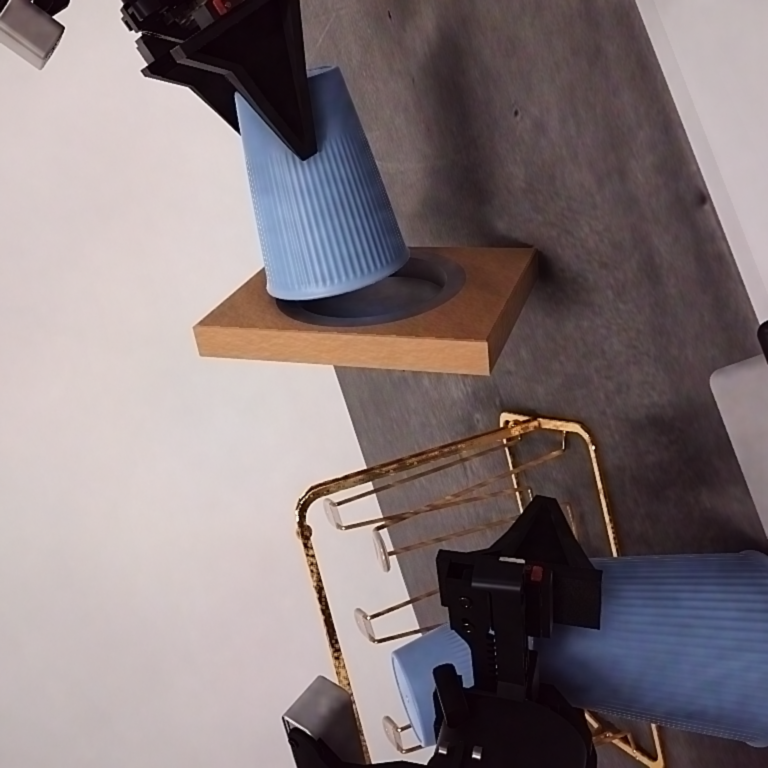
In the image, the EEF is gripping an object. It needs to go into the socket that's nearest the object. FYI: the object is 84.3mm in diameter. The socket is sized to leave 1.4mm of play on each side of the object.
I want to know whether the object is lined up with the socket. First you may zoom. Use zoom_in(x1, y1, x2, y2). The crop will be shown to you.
zoom_in(100, 70, 440, 410)
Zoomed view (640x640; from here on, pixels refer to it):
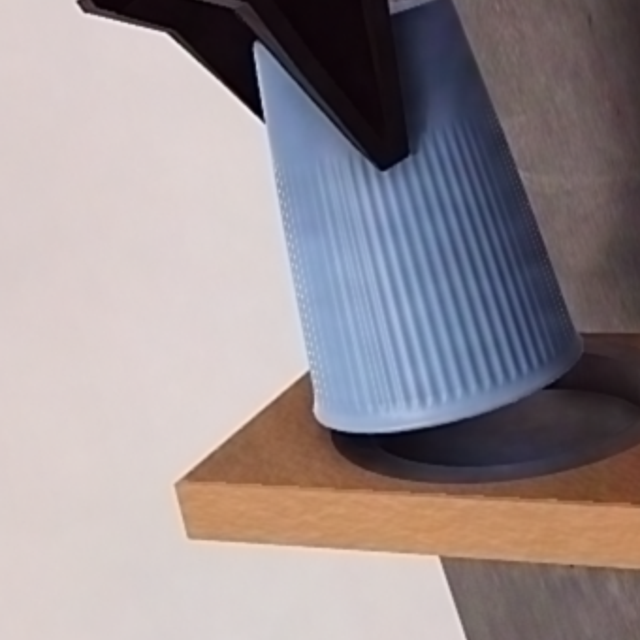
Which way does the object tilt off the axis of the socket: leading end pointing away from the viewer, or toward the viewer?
toward
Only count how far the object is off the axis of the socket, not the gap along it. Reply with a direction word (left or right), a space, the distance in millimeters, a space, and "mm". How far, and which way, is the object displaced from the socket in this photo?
left 16.8 mm
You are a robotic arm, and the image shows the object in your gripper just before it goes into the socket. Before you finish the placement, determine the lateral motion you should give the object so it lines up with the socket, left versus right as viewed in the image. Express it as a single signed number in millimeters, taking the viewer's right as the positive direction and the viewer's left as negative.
+16.8 mm
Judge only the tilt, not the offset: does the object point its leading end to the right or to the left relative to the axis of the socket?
right
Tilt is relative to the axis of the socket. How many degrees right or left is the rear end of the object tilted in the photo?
6° left.
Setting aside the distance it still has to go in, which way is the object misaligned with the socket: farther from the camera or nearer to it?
Farther
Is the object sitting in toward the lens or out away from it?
out
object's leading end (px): (448, 378)
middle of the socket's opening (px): (508, 404)
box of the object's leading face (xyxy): [315, 327, 584, 435]
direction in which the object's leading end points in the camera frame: [0.23, 0.87, 0.43]
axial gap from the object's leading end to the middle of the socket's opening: 8.1 mm
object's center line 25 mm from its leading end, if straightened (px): (436, 299)
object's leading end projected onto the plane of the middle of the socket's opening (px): (452, 402)
